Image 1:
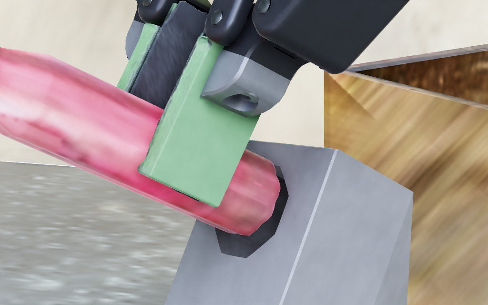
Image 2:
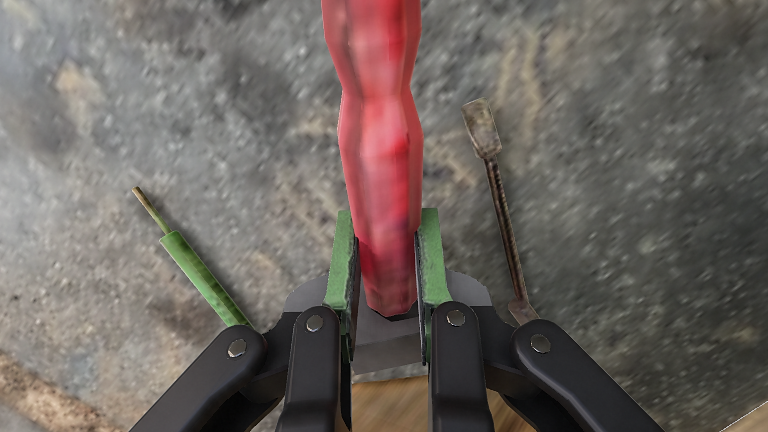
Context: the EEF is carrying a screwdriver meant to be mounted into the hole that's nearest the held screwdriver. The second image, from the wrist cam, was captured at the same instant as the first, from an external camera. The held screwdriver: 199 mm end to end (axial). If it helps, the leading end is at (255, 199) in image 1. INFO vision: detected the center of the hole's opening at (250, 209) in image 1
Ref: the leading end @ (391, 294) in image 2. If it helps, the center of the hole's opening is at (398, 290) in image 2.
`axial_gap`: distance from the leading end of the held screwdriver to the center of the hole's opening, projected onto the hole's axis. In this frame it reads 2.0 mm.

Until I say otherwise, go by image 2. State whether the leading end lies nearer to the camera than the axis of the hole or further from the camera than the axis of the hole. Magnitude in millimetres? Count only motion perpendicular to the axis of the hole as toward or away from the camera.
2.9 mm nearer
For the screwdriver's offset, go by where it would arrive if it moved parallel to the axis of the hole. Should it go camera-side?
No.
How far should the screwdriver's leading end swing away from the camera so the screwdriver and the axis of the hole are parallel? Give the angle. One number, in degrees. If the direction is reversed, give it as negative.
2
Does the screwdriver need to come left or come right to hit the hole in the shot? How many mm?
Right, 3.0 mm
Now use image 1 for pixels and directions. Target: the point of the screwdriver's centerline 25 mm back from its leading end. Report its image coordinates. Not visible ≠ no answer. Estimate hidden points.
(189, 170)
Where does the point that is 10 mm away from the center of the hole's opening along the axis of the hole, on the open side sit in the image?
(225, 197)
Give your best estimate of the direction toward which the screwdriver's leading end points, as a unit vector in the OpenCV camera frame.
[0.73, 0.35, 0.59]
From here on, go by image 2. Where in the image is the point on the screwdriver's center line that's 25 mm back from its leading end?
(388, 259)
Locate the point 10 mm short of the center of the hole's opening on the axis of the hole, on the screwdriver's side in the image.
(397, 278)
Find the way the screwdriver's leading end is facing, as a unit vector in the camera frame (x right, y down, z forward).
[0.07, 0.72, 0.69]
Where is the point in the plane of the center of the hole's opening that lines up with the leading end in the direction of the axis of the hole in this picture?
(392, 297)
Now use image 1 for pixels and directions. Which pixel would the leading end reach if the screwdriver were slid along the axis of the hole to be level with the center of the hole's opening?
(260, 202)
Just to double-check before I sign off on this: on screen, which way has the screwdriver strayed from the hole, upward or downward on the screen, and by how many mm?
Upward, 3.2 mm
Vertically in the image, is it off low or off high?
High
